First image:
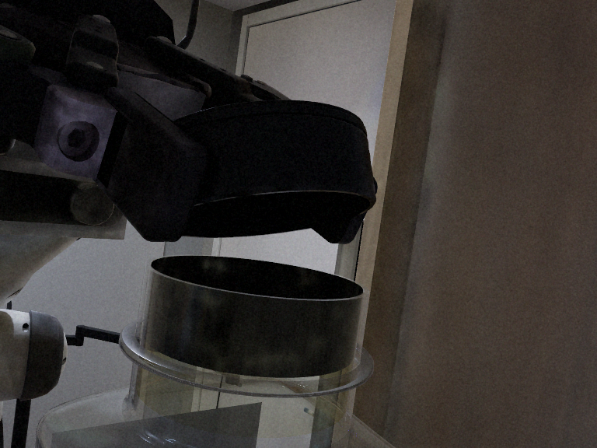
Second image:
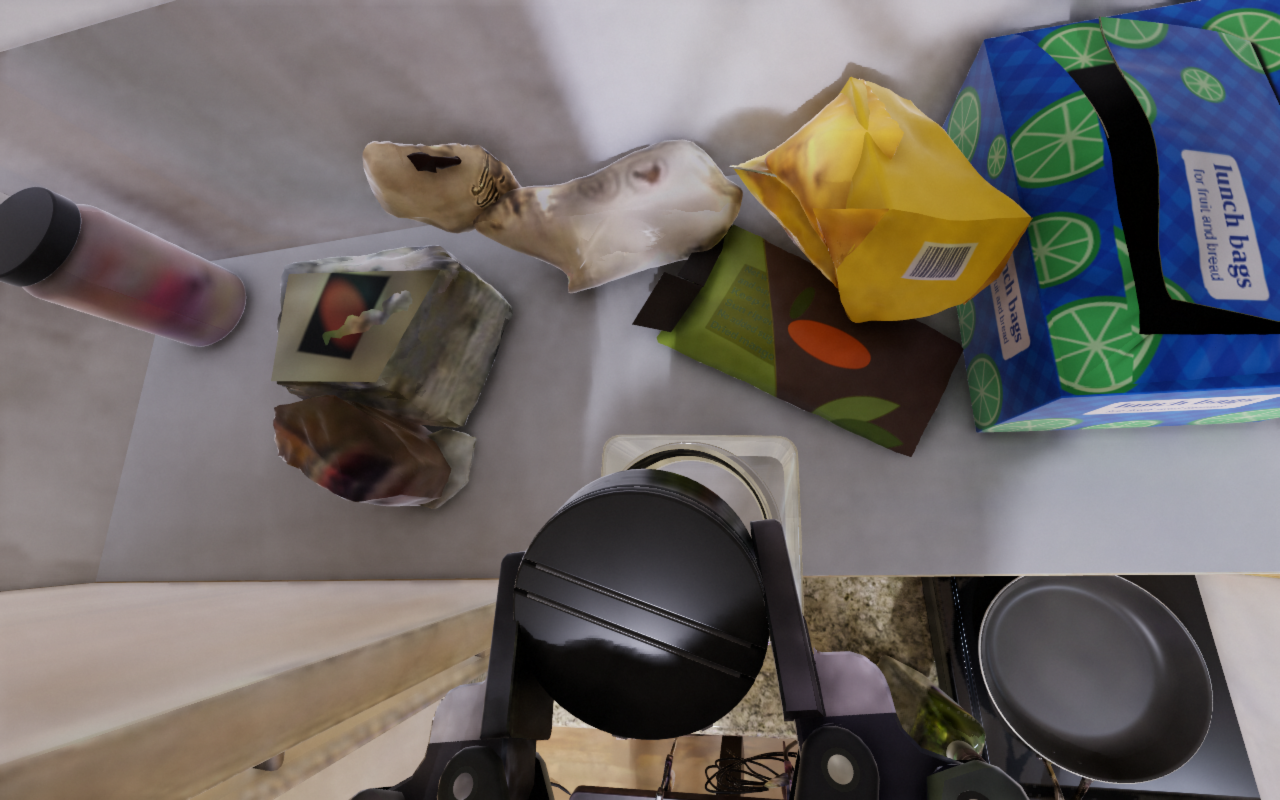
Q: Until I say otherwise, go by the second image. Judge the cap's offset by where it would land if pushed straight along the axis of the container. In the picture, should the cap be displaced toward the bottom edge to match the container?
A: No
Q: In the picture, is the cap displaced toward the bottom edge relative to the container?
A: Yes
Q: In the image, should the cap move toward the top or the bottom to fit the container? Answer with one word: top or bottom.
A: top
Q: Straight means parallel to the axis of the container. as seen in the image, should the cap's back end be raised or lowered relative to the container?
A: it should be raised.
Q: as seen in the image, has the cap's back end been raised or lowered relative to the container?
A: it's been lowered.
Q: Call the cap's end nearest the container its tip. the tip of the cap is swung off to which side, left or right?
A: left
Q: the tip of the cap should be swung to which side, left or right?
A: right
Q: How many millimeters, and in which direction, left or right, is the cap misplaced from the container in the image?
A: 7.0 mm, left
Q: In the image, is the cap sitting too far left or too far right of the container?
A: Left
